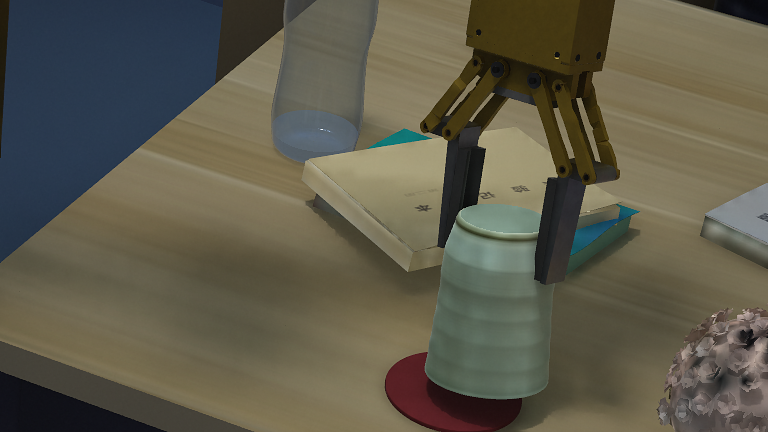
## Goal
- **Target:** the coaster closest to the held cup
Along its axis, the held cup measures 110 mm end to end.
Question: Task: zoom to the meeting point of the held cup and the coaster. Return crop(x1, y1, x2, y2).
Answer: crop(290, 82, 640, 432)
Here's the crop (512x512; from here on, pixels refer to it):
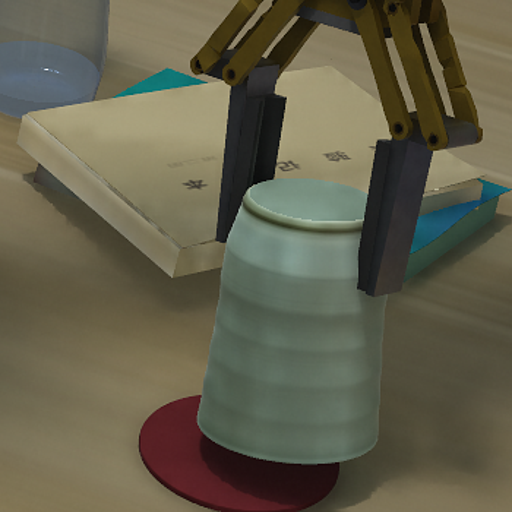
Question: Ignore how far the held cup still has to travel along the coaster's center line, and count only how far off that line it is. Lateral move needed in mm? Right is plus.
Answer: -20 mm
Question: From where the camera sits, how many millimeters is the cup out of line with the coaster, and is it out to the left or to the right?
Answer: 20 mm, to the right
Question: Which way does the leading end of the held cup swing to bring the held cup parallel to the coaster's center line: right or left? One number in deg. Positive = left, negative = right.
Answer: 2
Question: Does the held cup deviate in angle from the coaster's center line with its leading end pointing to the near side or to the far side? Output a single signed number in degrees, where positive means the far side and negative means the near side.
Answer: -11
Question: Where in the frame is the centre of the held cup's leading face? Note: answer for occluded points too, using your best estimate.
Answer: (287, 429)
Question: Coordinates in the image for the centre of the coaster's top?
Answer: (239, 450)
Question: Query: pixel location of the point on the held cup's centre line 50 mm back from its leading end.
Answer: (300, 326)
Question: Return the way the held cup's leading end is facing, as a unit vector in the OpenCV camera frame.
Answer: [-0.11, 0.94, 0.32]
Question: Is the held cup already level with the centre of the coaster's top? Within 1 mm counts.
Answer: No
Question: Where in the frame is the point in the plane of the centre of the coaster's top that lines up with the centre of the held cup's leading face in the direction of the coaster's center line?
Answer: (282, 455)
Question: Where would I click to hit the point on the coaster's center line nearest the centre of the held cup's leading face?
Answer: (243, 424)
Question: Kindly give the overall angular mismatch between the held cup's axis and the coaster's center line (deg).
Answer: 11 degrees
